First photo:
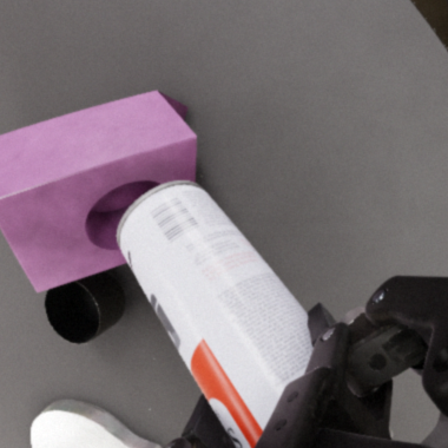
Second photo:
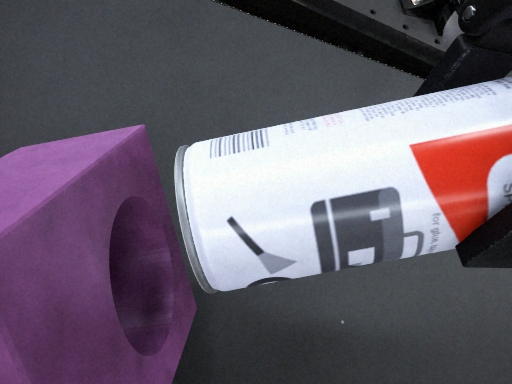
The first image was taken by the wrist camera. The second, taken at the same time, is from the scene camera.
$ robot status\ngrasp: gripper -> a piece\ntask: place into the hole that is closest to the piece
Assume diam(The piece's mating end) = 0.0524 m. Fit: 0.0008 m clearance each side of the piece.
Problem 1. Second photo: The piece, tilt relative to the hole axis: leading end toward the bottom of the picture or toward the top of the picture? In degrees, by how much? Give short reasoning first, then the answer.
Leading end at [196, 219]
50 mm back along its center line: [337, 191]
If it were straight, that would be at [339, 196]
The difference has a component of 6.1 px toward the top of the picture
At about 2.94 px/mm, that's 6.1 / 2.94 = 2.1 mm
Its rear end leans asin(2.1 / 50) = 2° that way, so its leading end points toward the bottom of the picture
So: 2° down
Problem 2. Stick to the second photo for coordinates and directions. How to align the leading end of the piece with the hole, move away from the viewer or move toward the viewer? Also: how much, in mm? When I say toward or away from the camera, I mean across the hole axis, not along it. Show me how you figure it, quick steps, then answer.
The second photo: leading end at [196, 219], hole at [146, 273]
The first photo: leading end at [163, 220], hole at [131, 218]
Let g be the gap along the axis, d the offset away from the second photo's camera, and s the offset downward in the second photo
s ≈ -16.0 mm
In the second photo it looks 19.1 mm out along the axis: 0.93 g + 0.38 d + 0.02 s = 19.1
In the first photo it looks 13.9 mm across the axis (right is positive): 0.81 d - 0.59 s = 13.9
Solving: g = 18.6 mm, d = 5.5 mm
So: 5.5 mm toward
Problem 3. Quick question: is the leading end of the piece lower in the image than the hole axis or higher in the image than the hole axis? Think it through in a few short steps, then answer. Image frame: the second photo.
Leading end at [196, 219], hole at [146, 273]
Gap along the axis ≈ 18.6 mm
Pushed straight in, it lands at [146, 227]
Its miss has a component of 46.0 px toward the top of the picture
Scale that way ≈ 2.87 px/mm
Offset = 46.0 / 2.87 = 16.0 mm
So: Higher
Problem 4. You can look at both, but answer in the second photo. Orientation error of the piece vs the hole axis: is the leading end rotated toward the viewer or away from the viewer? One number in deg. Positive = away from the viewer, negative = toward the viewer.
-4
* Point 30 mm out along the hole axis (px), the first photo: [151, 258]
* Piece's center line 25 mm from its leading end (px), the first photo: [187, 255]
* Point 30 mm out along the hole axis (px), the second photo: [231, 261]
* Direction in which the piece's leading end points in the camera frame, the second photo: [-0.98, 0.19, 0.08]
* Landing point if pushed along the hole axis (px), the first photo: [149, 196]
